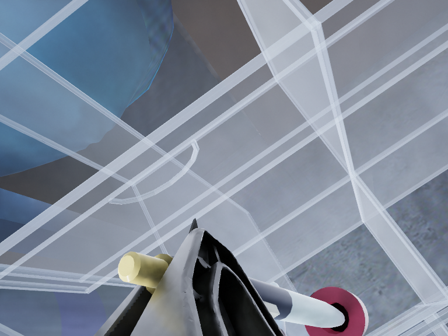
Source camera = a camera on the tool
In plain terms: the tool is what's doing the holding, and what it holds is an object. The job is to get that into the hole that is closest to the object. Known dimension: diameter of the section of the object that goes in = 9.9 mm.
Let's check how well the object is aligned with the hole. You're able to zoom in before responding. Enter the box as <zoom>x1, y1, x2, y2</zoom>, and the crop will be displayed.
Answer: <zoom>300, 236, 400, 336</zoom>
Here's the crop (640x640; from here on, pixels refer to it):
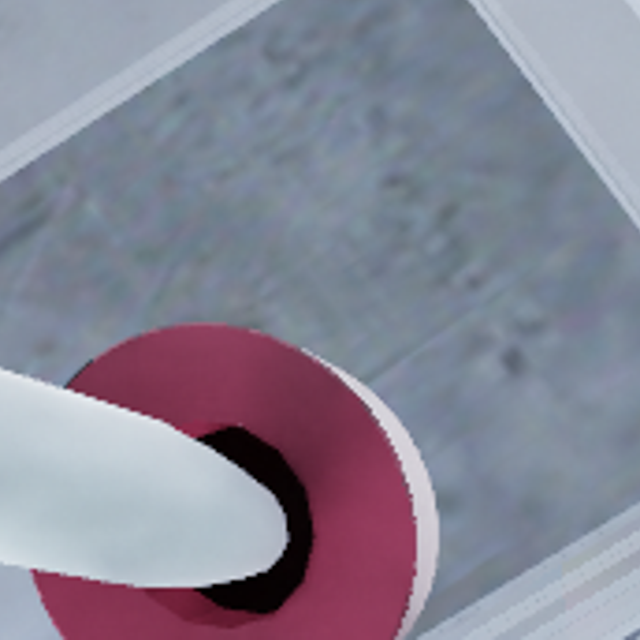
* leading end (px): x=270, y=534
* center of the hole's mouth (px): x=213, y=523
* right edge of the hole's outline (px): x=314, y=523
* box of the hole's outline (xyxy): [116, 420, 313, 628]
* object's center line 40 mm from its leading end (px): x=79, y=485
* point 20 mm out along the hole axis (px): x=180, y=527
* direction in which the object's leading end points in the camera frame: [0.52, 0.36, 0.78]
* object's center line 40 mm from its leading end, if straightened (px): x=208, y=546
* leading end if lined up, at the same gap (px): x=212, y=523
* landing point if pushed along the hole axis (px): x=271, y=534
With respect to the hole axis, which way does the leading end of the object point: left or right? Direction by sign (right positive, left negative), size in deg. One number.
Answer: 11
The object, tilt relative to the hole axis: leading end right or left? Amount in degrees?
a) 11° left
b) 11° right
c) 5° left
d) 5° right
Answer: b
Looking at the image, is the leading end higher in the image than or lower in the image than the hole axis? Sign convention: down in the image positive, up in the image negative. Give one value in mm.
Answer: 0.8
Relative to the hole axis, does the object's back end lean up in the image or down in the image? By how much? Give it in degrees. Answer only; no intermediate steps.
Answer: up, 5°
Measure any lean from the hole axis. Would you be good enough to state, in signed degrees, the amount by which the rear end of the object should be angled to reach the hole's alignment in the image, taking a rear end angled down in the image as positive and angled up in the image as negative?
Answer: +5°
